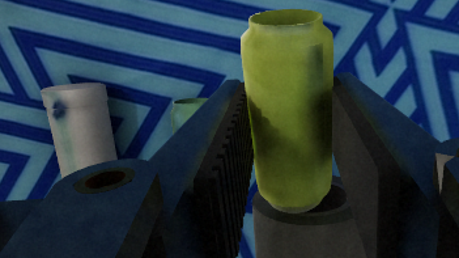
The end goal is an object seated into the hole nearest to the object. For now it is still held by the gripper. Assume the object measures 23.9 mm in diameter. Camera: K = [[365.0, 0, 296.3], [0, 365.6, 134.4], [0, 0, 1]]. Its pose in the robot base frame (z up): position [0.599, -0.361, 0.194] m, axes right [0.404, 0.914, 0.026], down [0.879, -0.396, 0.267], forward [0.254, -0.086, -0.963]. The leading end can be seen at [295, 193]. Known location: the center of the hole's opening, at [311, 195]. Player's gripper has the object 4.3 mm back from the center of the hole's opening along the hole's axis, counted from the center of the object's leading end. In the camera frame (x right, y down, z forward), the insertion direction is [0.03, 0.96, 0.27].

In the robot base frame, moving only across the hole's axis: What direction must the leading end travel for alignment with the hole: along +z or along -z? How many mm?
7 mm -z
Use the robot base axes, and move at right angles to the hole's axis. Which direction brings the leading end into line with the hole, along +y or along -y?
+y
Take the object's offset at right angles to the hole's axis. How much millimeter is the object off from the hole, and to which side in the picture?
6 mm to the left
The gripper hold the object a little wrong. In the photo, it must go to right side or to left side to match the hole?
Right side
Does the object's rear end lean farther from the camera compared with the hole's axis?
no
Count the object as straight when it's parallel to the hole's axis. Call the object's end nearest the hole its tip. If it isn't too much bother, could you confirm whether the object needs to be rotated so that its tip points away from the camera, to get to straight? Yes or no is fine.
No
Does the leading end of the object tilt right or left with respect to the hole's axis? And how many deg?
1 degree right
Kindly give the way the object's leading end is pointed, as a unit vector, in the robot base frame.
[0.90, -0.35, -0.26]
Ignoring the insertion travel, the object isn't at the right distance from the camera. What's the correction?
Move it farther from the camera.
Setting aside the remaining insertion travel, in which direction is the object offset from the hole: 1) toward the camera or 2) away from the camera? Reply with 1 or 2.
1
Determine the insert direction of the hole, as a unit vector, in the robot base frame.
[0.93, -0.38, 0.00]
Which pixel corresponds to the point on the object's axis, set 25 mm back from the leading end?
[291, 126]
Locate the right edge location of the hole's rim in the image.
[347, 195]
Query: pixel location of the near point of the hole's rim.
[313, 212]
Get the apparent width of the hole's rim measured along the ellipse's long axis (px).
71
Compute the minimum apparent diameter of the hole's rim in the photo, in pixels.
31
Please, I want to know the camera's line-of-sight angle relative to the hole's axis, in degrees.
65
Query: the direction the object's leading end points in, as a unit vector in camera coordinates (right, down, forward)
[0.04, 0.86, 0.51]
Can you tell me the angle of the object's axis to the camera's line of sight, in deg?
50
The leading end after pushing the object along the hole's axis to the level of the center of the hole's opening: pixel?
[295, 205]
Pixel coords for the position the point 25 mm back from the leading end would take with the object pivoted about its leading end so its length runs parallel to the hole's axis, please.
[292, 118]
